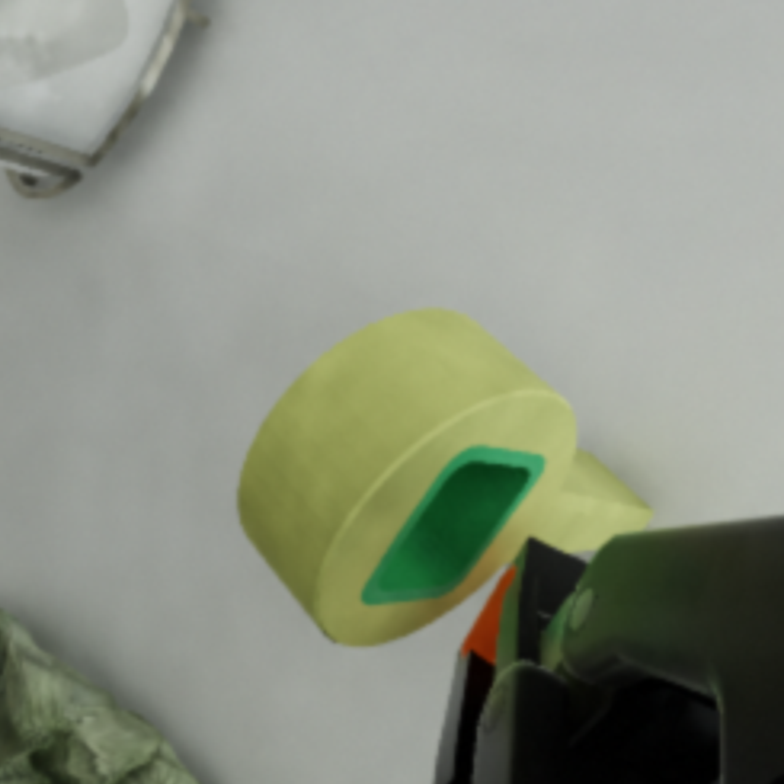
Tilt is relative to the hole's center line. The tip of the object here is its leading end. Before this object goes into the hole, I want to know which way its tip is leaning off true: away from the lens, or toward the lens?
Toward the lens
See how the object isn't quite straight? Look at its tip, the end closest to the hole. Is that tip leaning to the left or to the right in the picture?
Left
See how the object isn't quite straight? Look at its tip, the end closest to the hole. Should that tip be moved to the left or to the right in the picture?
Right
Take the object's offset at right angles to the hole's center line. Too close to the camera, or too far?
Too far.
